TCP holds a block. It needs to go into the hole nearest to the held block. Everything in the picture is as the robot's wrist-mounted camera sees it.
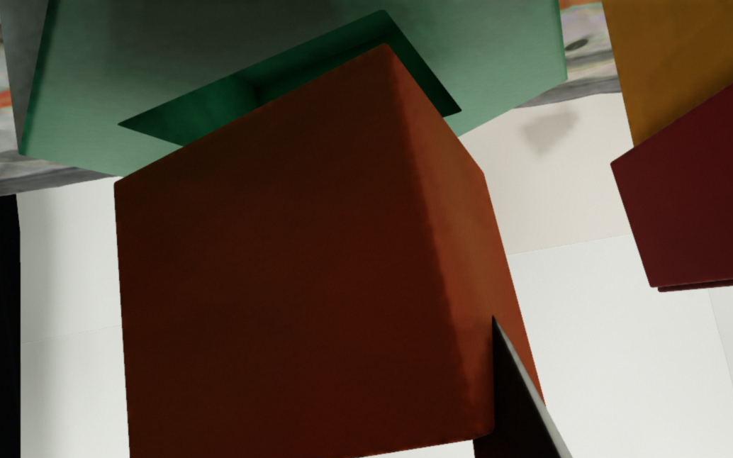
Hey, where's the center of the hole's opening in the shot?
(308, 117)

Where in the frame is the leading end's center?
(317, 175)

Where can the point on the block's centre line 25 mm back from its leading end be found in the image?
(336, 286)

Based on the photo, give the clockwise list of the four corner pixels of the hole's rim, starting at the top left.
(115, 124), (383, 8), (462, 111), (269, 174)

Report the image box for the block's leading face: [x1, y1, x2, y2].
[110, 38, 483, 246]

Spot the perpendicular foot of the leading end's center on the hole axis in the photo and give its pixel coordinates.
(320, 184)

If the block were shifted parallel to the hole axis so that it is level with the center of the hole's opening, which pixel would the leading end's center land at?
(304, 104)

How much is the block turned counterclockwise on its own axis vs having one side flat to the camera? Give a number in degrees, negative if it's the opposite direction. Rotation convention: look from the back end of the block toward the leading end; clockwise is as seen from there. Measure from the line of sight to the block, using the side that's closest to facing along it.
27

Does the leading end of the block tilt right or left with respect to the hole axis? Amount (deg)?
0°

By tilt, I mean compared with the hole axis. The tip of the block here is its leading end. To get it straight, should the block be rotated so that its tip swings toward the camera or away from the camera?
Toward the camera

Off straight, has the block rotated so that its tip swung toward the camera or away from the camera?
Away from the camera

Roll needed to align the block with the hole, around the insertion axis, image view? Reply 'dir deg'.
cw 2

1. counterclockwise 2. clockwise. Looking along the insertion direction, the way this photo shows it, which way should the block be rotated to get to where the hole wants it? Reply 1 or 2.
2

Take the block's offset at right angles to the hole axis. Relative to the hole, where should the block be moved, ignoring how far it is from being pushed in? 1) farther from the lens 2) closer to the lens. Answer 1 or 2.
1

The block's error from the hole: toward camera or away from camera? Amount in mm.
Toward camera, 7.3 mm.
